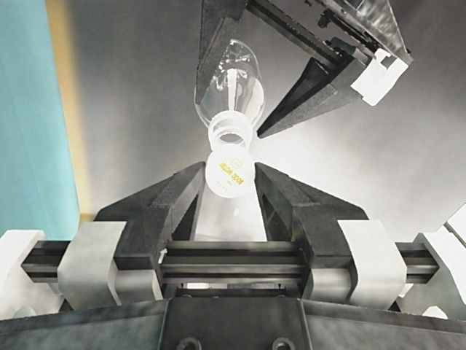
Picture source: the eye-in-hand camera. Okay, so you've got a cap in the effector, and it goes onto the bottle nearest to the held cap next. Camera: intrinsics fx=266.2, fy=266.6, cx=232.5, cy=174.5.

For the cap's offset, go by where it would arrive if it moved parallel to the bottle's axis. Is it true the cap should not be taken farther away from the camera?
Yes
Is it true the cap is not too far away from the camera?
No
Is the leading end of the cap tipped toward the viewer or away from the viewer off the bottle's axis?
Away
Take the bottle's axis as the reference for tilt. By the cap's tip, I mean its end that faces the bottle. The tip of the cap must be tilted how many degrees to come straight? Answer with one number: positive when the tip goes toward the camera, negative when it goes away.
+22°
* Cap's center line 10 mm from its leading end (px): [230, 170]
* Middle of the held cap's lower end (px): [229, 167]
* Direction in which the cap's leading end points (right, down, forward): [-0.02, -0.27, 0.96]
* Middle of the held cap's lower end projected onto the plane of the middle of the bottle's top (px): [229, 157]
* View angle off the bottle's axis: 32 degrees
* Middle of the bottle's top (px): [230, 147]
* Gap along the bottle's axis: 11.1 mm
